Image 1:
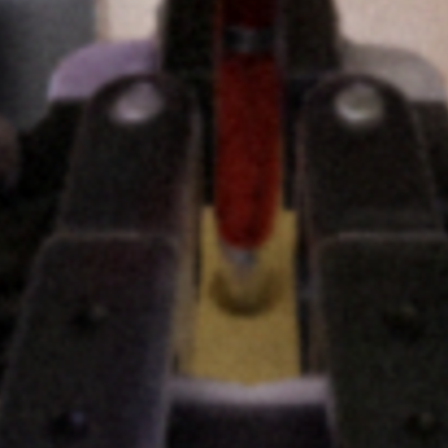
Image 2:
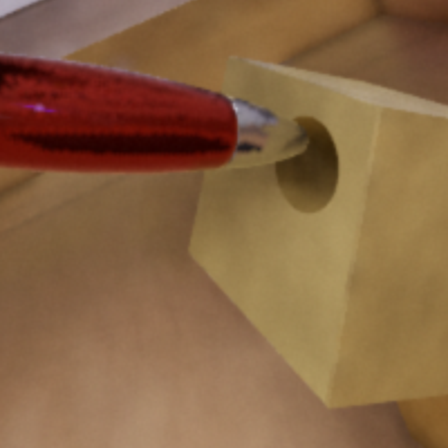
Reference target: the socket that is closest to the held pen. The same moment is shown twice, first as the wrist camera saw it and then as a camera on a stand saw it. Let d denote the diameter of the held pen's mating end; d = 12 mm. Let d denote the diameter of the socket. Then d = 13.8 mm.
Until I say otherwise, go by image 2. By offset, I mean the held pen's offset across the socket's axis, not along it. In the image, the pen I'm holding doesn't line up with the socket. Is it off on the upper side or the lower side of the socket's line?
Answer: upper
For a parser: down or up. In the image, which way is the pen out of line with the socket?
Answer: up
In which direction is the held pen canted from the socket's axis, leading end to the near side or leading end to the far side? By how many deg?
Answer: Far side, 1°
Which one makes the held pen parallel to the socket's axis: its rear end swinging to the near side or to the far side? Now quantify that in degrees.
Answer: Far side, 1°
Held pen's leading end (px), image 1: (244, 298)
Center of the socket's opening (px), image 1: (245, 289)
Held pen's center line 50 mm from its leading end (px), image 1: (247, 49)
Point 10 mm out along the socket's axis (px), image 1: (247, 246)
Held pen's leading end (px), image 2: (300, 139)
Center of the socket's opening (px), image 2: (304, 163)
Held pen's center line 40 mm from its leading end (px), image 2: (46, 113)
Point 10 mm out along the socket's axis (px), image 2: (250, 157)
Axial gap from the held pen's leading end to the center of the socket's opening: 1.2 mm
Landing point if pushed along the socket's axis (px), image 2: (306, 140)
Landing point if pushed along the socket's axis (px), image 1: (244, 303)
